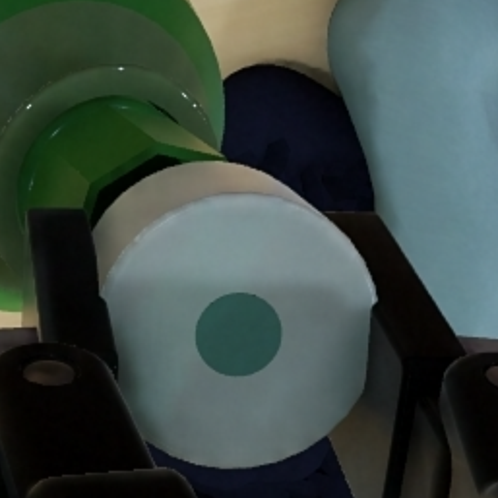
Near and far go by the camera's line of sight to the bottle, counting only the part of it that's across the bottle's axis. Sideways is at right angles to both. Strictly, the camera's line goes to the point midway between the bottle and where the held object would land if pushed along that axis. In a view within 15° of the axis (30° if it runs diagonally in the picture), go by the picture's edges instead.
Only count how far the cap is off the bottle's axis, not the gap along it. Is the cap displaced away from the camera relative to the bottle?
Yes

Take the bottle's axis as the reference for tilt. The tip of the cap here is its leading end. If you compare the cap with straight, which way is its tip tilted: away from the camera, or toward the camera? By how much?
Away from the camera, 17.3 degrees

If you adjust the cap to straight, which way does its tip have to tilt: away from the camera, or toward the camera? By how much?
Toward the camera, 17.3 degrees

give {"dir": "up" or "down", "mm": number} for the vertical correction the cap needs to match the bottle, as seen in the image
{"dir": "up", "mm": 0.9}

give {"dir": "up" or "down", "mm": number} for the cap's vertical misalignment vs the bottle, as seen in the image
{"dir": "down", "mm": 0.9}
